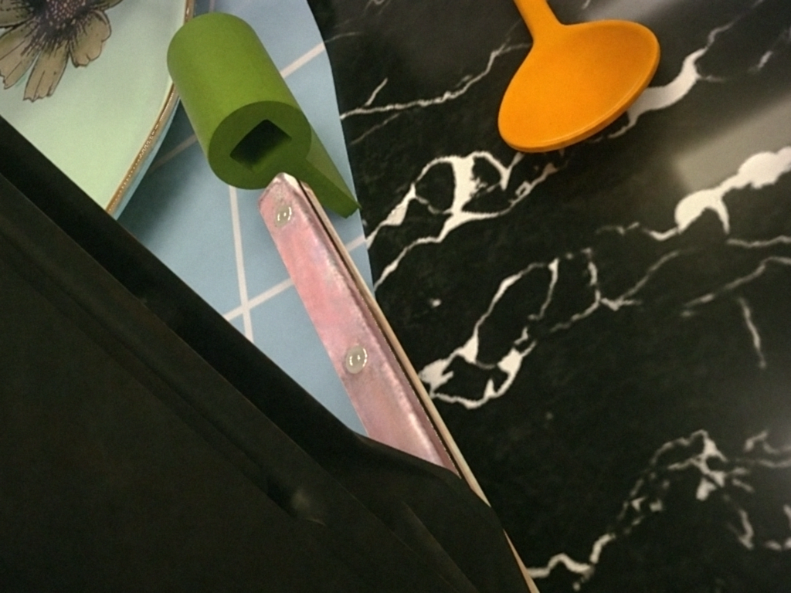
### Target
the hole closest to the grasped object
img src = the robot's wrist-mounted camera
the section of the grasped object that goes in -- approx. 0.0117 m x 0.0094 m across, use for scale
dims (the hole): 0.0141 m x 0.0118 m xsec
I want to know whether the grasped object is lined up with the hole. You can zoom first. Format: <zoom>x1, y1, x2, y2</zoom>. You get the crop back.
<zoom>190, 70, 470, 350</zoom>
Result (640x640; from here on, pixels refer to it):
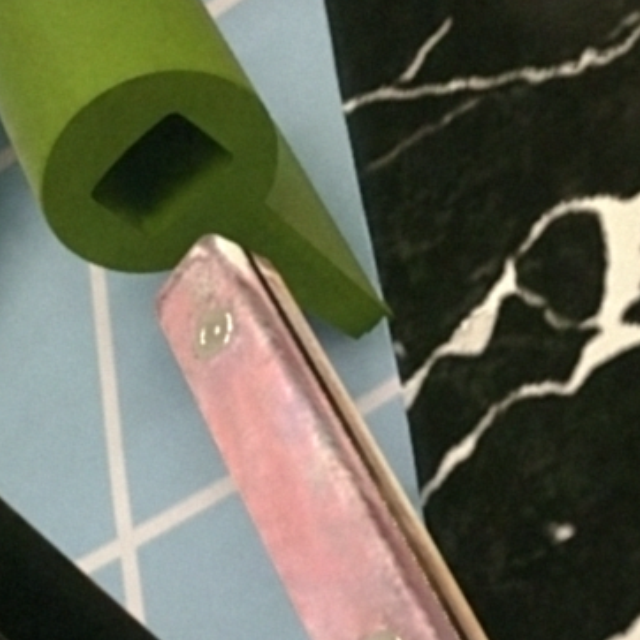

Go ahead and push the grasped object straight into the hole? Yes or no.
No. Roll the grasped object 9° clockwise, as seen from its back end. Then slide it straight in.
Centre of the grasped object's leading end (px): [206, 275]
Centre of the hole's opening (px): [162, 176]
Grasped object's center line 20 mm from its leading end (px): [269, 394]
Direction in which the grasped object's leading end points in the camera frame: [-0.40, -0.68, 0.61]
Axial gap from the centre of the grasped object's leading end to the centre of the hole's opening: 18.2 mm
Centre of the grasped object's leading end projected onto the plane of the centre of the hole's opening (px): [156, 176]
